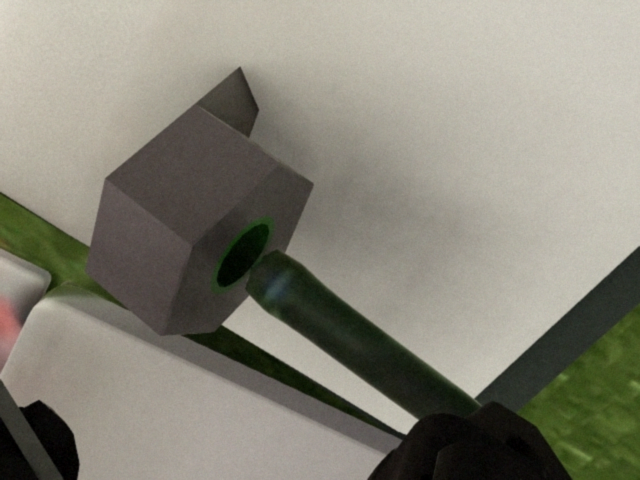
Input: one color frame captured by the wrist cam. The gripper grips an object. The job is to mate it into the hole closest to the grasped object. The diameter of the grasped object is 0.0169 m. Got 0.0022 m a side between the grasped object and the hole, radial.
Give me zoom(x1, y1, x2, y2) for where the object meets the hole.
zoom(180, 140, 430, 390)
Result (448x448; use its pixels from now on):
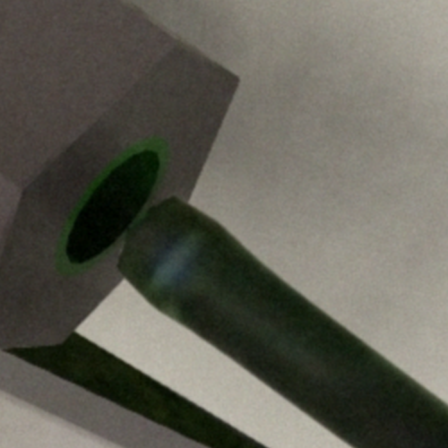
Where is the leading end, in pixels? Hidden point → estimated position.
(139,228)
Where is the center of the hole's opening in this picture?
(113,207)
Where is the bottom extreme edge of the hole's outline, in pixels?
(71,262)
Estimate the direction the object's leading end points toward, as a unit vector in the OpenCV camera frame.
[-0.78, -0.56, 0.27]
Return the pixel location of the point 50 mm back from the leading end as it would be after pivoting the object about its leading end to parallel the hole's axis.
(388,419)
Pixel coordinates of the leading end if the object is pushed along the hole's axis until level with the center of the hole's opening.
(126,219)
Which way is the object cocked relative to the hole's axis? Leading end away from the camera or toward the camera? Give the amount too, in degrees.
Toward, 1 degree
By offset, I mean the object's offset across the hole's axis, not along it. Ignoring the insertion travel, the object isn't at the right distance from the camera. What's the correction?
Bring it closer to the camera.
